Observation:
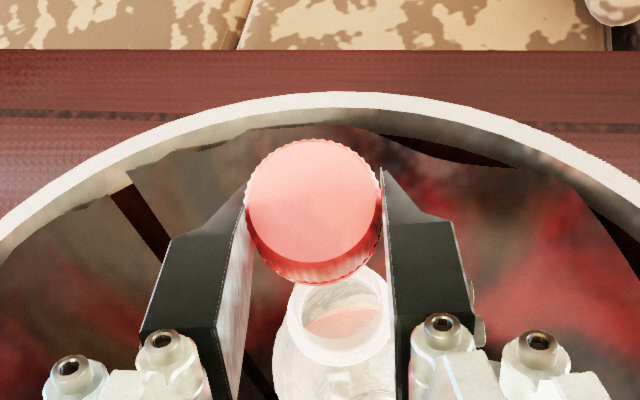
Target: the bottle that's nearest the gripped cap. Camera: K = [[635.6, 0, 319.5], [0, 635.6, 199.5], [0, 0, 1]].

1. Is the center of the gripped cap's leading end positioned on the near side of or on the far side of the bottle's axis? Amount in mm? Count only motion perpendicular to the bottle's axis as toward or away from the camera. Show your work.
Lower end at [316, 223], bottle at [340, 310]
Gap along the axis ≈ 44.8 mm
Pushed straight on, it lands at [339, 299]
Its miss has a component of 11.8 px to the far side
Scale that way ≈ 3.12 px/mm
Offset = 11.8 / 3.12 = 3.8 mm
=> Far side, 3.8 mm
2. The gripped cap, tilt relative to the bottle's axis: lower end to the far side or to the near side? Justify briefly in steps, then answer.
Lower end at [316, 223]
10 mm back along its center line: [314, 210]
If it were straight, that would be at [310, 201]
The difference has a component of 9.5 px to the near side
At about 3.7 px/mm, that's 9.5 / 3.7 = 2.6 mm
Its tail end leans asin(2.6 / 10) = 15° that way, so its lower end points to the far side
=> Far side
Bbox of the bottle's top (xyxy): [286, 261, 395, 364]
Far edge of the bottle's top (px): [326, 263]
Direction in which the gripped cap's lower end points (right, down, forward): [0.06, 0.32, 0.95]
